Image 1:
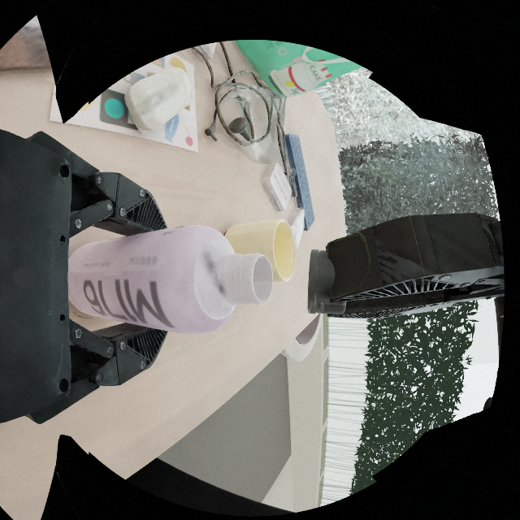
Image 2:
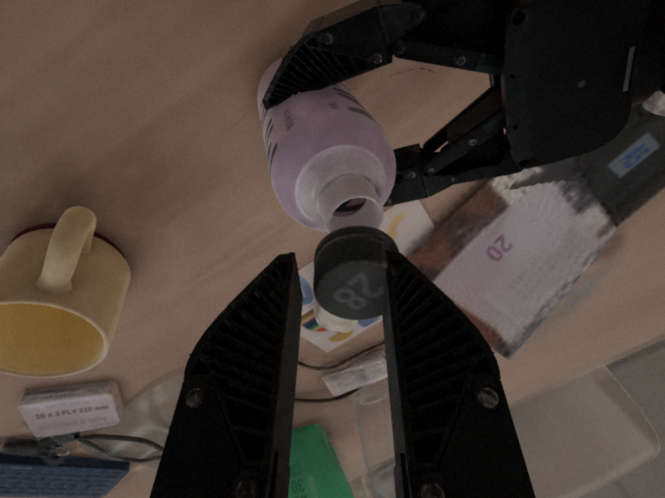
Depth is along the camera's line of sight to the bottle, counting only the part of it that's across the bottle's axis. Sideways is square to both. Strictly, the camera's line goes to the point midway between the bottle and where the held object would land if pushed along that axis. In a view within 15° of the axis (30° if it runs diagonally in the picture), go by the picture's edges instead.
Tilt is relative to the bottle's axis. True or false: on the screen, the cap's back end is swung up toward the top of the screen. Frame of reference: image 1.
False
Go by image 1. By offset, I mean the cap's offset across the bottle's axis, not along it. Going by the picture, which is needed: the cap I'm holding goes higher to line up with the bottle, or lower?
higher
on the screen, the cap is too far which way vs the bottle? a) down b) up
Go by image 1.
a
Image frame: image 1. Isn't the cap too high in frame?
No
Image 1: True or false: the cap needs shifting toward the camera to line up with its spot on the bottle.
True
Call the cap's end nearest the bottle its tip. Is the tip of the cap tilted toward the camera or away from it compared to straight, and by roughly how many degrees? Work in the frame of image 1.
Toward the camera, 13°
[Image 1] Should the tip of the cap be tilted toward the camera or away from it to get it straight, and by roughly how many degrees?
Away from the camera, 13°
